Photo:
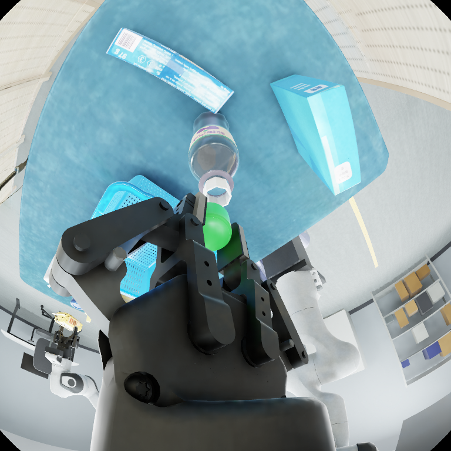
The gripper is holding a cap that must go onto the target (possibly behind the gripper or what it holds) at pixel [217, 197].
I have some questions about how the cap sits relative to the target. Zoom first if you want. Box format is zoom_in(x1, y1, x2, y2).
zoom_in(130, 140, 250, 260)
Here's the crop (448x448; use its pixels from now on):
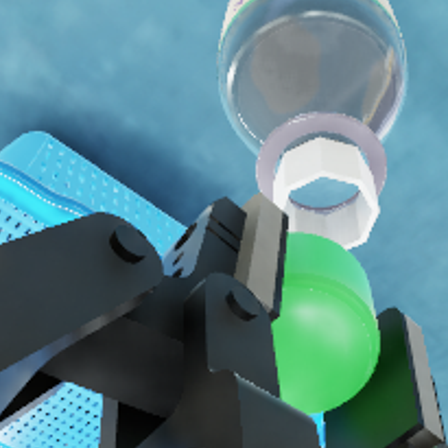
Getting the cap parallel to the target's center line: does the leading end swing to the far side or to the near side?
Near side
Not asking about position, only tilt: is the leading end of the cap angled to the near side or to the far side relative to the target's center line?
Far side
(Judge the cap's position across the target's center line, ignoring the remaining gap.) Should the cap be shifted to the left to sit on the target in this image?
No
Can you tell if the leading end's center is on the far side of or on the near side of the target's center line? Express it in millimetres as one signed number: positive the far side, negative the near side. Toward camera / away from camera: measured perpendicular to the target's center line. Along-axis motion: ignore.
-4
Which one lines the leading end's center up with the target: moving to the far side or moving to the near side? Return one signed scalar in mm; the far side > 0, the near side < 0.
4
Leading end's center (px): [294, 301]
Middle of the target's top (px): [326, 215]
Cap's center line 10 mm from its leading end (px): [295, 327]
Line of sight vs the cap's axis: 29°
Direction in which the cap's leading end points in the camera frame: [-0.08, -0.51, 0.86]
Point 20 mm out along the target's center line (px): [331, 268]
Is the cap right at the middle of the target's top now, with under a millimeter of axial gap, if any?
No
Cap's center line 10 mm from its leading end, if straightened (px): [296, 335]
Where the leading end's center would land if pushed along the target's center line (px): [291, 204]
